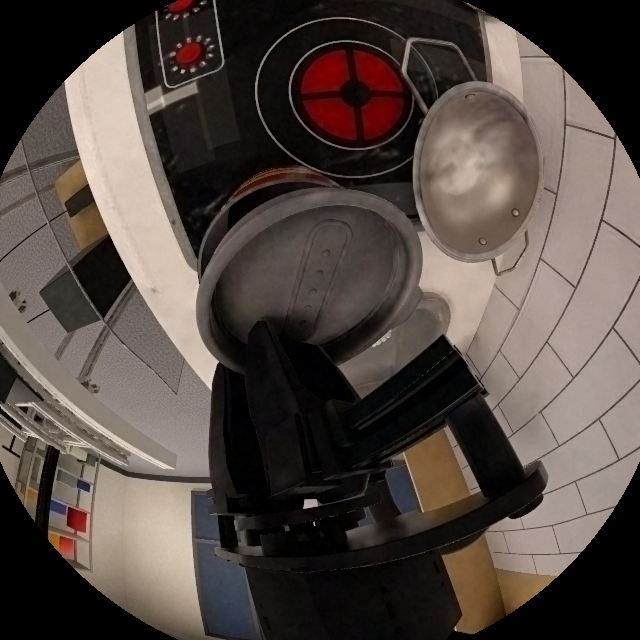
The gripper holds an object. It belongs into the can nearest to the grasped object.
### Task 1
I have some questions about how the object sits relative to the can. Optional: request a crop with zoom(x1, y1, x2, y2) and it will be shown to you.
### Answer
zoom(90, 40, 470, 420)
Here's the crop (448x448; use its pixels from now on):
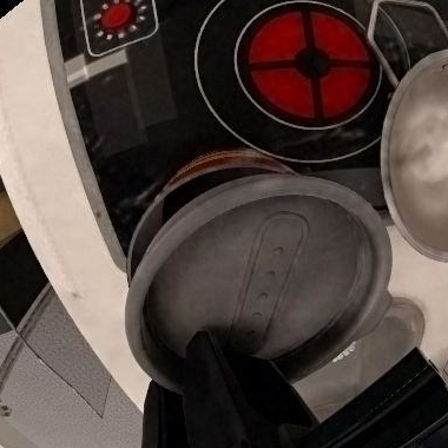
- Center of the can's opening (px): [242, 280]
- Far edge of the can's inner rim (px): [260, 356]
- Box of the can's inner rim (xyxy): [130, 167, 349, 358]
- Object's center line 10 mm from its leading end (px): [275, 320]
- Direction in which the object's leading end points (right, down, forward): [-0.36, -0.70, 0.61]
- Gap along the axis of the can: 8.9 mm
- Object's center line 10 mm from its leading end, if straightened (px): [266, 318]
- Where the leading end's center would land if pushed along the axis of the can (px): [256, 275]

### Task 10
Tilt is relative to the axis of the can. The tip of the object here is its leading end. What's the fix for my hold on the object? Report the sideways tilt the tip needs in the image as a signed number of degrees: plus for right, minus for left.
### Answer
10°

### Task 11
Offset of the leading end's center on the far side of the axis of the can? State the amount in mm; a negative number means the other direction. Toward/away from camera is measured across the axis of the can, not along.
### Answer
-0.8

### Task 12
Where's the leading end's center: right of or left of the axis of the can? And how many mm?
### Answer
Right, 4.0 mm

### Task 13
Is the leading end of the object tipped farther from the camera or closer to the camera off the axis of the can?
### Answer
Closer

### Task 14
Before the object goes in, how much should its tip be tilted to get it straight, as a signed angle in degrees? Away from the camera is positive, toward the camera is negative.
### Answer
+8°
